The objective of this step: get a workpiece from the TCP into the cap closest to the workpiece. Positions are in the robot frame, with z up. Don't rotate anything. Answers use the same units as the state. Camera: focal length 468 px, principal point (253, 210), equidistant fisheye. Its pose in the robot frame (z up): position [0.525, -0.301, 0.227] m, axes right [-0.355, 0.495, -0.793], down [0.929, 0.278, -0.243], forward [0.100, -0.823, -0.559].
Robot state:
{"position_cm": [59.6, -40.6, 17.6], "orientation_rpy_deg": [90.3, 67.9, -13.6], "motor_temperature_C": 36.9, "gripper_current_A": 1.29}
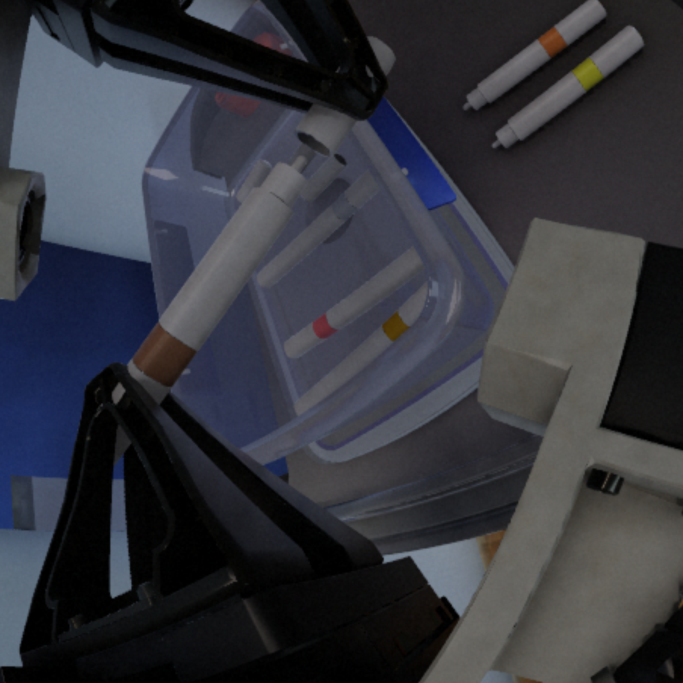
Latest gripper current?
1.29 A
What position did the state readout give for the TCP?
[59.6, -40.6, 17.6]
